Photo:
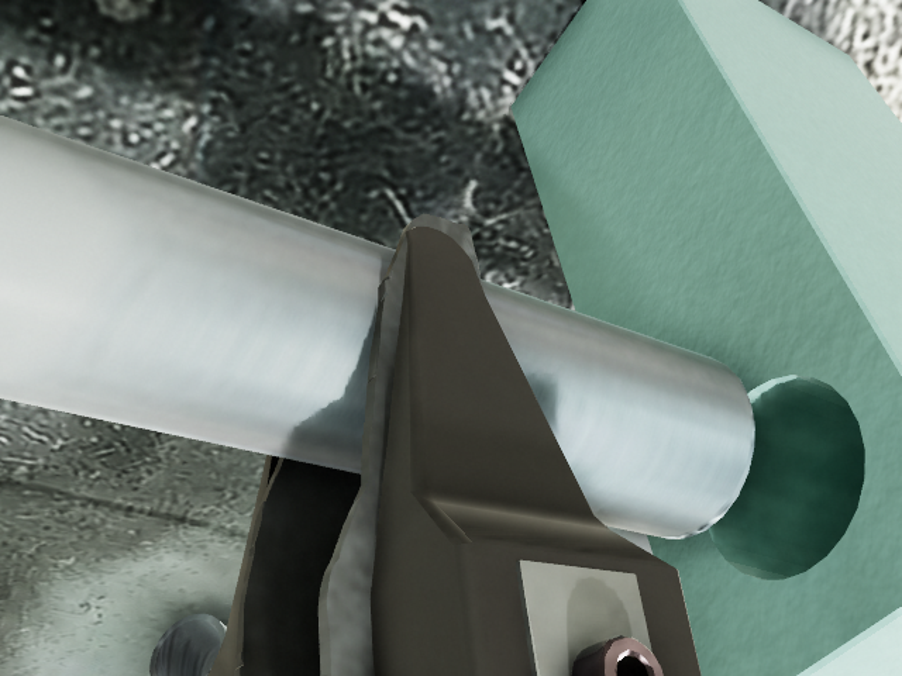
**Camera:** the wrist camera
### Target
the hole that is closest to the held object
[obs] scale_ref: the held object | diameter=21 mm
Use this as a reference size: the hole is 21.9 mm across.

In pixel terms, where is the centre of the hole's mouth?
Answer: [777, 475]

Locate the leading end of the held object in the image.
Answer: [681, 445]

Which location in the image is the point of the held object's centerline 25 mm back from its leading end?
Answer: [506, 397]

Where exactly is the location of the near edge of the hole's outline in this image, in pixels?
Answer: [859, 501]

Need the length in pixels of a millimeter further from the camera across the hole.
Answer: 7.1

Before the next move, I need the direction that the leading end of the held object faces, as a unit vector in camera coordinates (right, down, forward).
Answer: [0.83, 0.25, 0.50]

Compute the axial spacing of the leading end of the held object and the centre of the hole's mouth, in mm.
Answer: 3.6 mm

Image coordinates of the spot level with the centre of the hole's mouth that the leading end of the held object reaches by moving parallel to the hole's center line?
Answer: [704, 453]

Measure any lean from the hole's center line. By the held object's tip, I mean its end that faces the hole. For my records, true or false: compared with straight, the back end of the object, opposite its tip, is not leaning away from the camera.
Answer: True

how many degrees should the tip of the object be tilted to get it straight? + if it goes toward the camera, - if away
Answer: +3°

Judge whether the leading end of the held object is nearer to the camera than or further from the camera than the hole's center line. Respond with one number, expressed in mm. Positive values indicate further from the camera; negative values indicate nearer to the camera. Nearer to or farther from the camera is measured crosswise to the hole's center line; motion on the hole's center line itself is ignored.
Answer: 11.6

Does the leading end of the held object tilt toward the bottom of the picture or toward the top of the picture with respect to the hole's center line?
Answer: up

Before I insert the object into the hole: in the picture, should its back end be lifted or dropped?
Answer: Lifted
